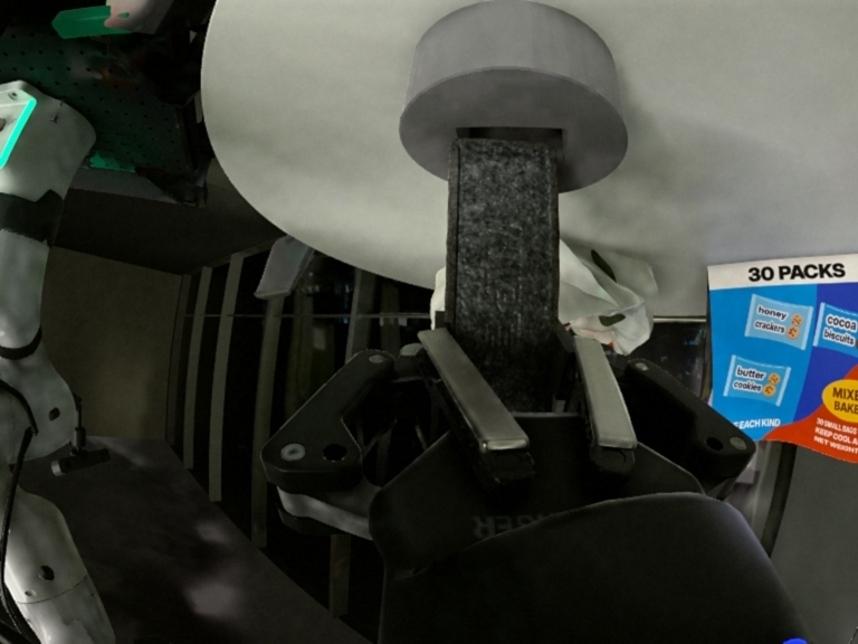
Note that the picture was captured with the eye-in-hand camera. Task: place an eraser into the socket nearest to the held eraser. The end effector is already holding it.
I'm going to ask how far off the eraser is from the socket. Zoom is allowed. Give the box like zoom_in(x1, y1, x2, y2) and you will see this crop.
zoom_in(260, 80, 720, 540)
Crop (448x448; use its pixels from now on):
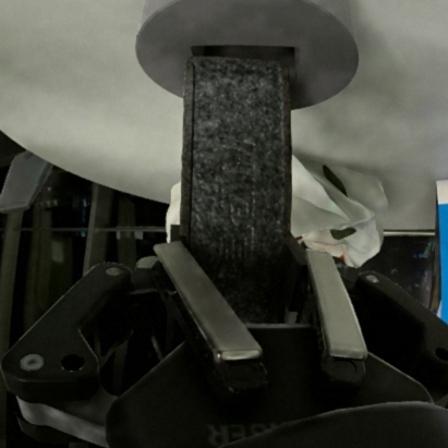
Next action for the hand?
Tilt the eraser's back end 3 degrees to the left and 8 degrees nearer to the camera, pivoting on its leading end. Roll it 11 degrees anticlockwise, as seen from its back end. Move the eraser 6.2 mm to the right. Then push it straight in.
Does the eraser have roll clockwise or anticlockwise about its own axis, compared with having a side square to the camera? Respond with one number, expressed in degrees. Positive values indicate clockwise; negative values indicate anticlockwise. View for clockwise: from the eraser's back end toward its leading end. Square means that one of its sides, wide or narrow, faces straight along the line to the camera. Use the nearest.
+6
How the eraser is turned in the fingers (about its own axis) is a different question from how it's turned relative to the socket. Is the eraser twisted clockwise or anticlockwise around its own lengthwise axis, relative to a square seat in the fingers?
anticlockwise
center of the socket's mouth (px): (246, 65)
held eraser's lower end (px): (234, 70)
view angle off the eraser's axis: 65 degrees
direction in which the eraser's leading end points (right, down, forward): [0.04, -1.00, -0.02]
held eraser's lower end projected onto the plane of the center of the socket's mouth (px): (234, 64)
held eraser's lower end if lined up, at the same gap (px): (246, 71)
